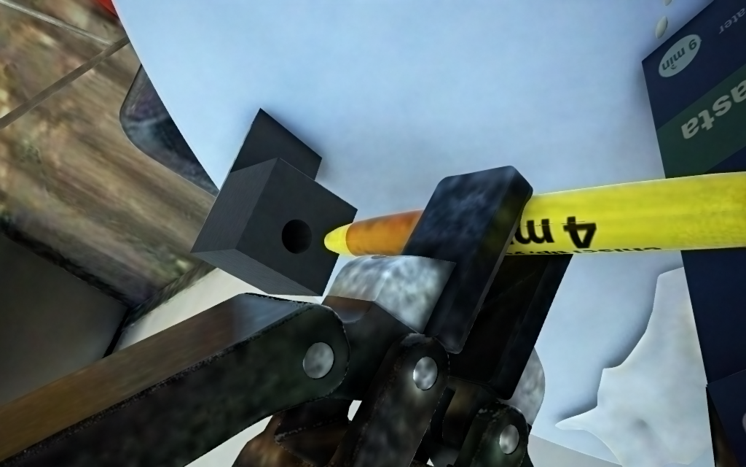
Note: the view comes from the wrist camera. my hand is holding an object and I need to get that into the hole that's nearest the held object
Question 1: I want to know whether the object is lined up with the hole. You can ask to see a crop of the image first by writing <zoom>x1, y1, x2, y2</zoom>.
<zoom>230, 120, 430, 320</zoom>
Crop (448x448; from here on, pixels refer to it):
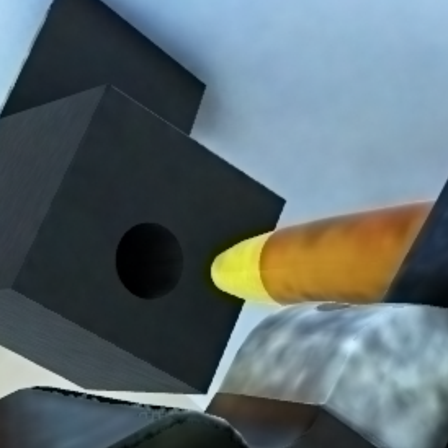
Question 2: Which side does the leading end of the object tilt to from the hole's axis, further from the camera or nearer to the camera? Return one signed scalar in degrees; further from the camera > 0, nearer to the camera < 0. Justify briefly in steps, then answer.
If it were straight, the object would be seen about 32° from end-on
It's seen about 33° from end-on
Its tail end leans 33 - 32 = 1° further from the camera, so its leading end points nearer to the camera
So: -1
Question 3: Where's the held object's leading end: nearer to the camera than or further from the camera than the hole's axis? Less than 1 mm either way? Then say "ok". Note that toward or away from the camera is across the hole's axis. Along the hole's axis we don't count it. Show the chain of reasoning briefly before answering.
Leading end at [226, 272], hole at [150, 260]
Gap along the axis ≈ 23.1 mm
Pushed straight in, it lands at [139, 279]
Its miss has a component of 12.5 px nearer to the camera
Scale that way ≈ 6.13 px/mm
Offset = 12.5 / 6.13 = 2.0 mm
So: nearer
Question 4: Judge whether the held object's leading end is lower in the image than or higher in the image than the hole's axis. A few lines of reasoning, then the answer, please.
Leading end at [226, 272], hole at [150, 260]
Gap along the axis ≈ 23.1 mm
Pushed straight in, it lands at [139, 279]
Its miss has a component of 17.8 px toward the bottom of the picture
Scale that way ≈ 6.95 px/mm
Offset = 17.8 / 6.95 = 2.6 mm
So: lower
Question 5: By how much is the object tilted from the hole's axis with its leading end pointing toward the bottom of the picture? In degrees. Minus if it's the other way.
0
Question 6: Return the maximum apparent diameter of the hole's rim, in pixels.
77 px
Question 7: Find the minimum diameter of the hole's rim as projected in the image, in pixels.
67 px
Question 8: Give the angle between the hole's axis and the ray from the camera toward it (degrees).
29°
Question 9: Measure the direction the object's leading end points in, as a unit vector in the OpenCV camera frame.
[-0.59, 0.06, 0.80]
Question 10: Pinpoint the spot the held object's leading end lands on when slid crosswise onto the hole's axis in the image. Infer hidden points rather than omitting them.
[237, 251]
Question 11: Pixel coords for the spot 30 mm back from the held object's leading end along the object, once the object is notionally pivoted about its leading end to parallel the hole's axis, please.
[368, 259]
